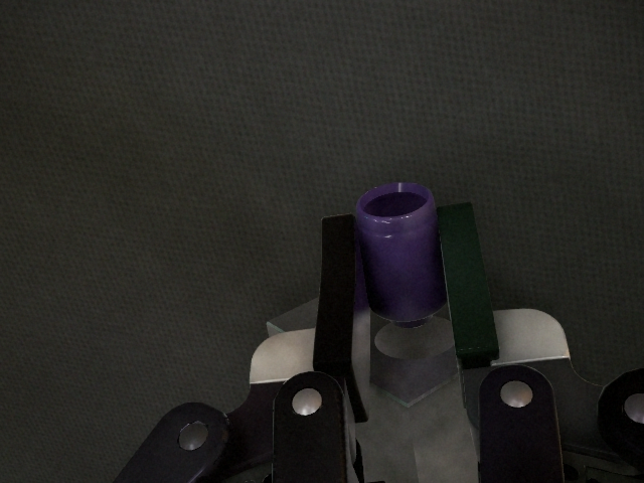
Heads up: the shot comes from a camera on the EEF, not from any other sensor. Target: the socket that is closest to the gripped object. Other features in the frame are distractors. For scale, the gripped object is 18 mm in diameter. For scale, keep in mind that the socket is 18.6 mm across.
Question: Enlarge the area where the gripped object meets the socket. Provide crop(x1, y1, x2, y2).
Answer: crop(270, 150, 520, 400)
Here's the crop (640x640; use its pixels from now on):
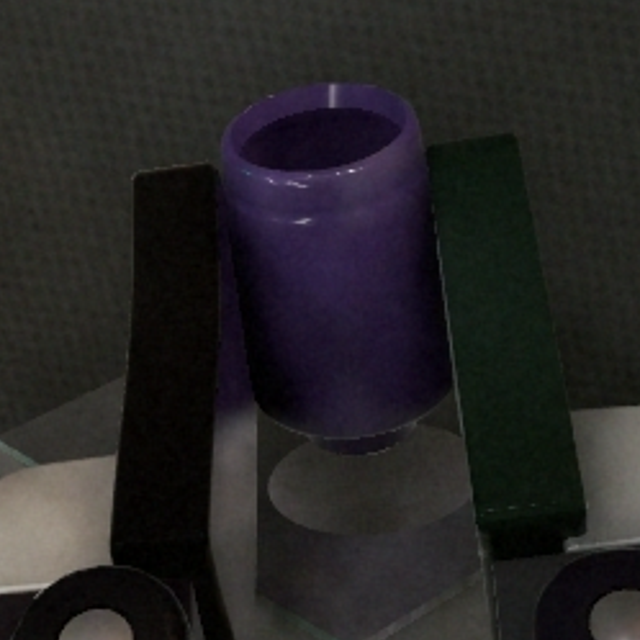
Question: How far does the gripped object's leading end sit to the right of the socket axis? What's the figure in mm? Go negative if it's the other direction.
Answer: -0.6
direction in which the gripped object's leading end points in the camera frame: [0.18, 0.84, 0.51]
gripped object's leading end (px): (361, 424)
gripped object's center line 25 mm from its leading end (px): (325, 177)
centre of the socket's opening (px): (375, 476)
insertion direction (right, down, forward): [0.17, 0.91, 0.37]
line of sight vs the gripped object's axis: 52°
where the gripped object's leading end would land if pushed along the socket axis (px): (366, 460)
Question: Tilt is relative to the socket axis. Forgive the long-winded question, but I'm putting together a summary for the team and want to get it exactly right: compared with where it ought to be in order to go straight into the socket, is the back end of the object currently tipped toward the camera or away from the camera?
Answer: Toward
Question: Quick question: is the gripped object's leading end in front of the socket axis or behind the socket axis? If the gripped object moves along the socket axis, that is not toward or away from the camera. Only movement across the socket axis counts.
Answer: behind
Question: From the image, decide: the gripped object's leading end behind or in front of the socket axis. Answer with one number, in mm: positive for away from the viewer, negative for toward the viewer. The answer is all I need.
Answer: 2.8
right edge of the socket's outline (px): (483, 462)
